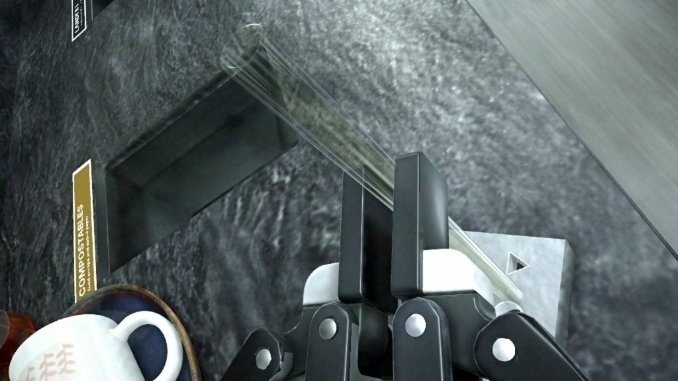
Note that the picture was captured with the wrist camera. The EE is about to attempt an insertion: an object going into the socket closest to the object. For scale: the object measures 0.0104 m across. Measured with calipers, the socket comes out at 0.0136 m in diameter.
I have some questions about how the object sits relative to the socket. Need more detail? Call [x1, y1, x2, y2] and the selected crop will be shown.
[460, 250, 560, 350]
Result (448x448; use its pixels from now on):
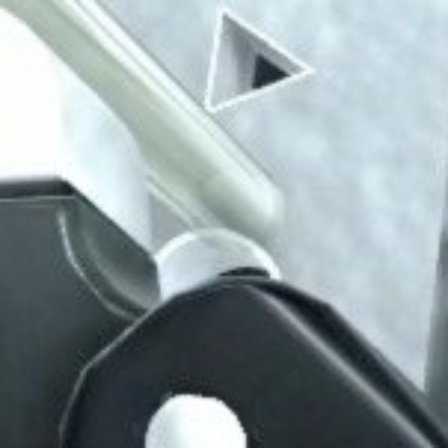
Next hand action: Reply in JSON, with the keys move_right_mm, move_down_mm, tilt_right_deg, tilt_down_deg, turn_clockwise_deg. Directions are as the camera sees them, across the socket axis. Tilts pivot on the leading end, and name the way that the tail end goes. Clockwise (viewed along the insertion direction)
{"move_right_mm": -5.8, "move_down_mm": 7.5, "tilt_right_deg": 0, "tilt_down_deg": 0, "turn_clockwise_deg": 0}
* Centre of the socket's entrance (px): (212, 297)
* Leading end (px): (234, 206)
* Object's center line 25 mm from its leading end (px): (176, 153)
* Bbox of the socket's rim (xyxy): [151, 236, 275, 359]
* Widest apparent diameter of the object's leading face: 98 px
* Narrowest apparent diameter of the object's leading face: 94 px
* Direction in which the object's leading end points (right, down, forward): [0.50, 0.38, 0.78]
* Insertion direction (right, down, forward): [0.50, 0.38, 0.78]
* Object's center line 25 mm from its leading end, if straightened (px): (177, 153)
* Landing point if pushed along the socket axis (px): (254, 225)
